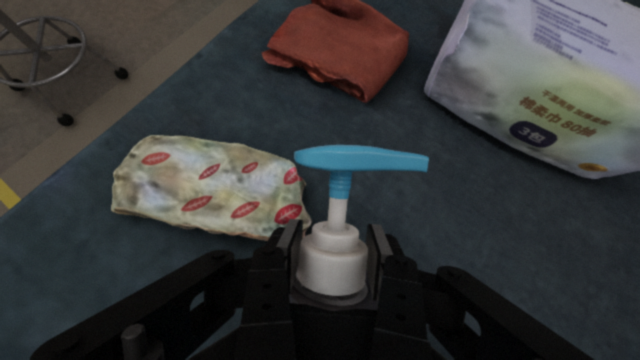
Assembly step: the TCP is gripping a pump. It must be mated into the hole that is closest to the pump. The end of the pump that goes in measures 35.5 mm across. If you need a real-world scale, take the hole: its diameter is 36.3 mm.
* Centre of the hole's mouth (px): [328, 279]
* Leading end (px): [331, 276]
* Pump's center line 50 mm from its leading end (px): [340, 183]
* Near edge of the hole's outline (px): [323, 298]
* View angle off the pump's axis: 63°
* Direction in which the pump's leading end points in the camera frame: [-0.08, 0.98, 0.15]
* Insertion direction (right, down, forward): [-0.20, 0.96, 0.20]
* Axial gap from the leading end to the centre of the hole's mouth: 5 mm
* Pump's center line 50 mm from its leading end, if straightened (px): [352, 185]
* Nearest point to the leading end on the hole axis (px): [330, 270]
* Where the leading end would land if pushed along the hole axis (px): [328, 285]
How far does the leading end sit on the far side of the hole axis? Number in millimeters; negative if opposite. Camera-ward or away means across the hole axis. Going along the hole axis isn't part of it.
-6
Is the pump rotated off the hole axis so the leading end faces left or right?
Right
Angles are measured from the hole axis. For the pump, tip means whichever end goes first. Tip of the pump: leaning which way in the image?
Right
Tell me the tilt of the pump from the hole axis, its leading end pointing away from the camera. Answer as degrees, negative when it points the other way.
-2
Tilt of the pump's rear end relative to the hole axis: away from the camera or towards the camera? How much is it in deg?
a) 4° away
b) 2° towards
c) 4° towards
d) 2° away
d
